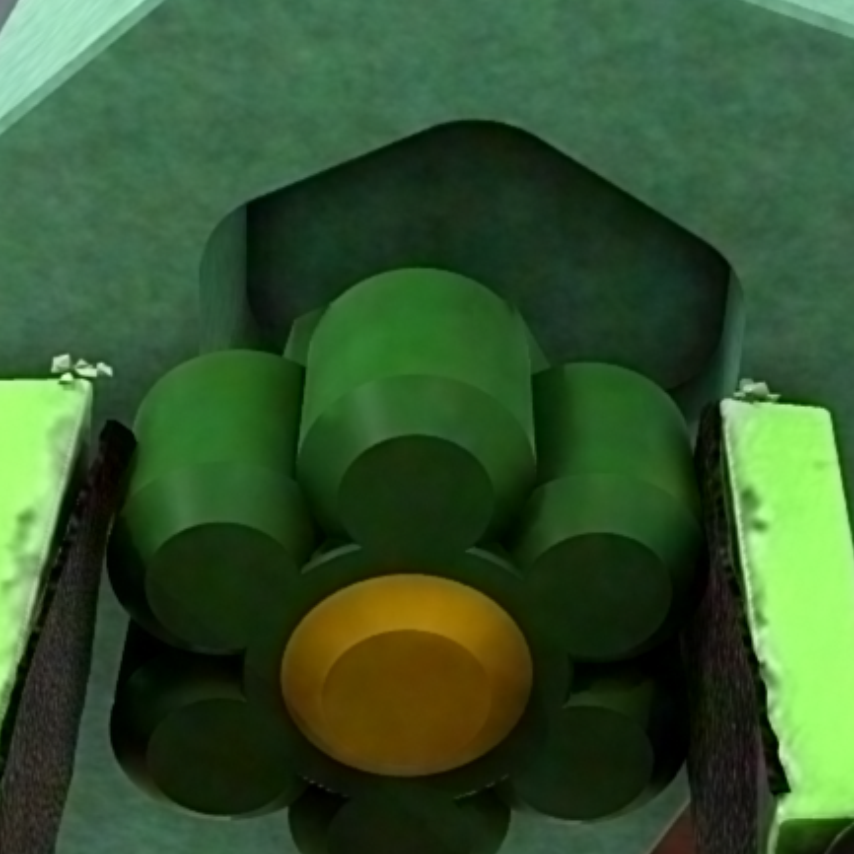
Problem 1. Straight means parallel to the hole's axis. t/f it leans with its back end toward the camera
true
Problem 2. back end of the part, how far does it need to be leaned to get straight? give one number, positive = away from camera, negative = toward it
+5°
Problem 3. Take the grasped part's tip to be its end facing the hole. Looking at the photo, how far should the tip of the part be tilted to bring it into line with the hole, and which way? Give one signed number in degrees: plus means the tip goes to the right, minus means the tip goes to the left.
5°
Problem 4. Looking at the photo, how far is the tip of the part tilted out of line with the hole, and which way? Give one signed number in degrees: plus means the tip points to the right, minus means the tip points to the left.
-5°
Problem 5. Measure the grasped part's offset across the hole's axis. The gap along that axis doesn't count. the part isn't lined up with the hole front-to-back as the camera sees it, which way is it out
back, away from the camera
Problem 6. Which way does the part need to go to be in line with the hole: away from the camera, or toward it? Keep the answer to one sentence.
It needs to go toward the camera.
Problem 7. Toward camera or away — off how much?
0.9 mm away from the camera.
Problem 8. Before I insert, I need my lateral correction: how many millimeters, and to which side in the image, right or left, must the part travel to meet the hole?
3.6 mm, right
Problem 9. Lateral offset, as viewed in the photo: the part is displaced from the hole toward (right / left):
Left
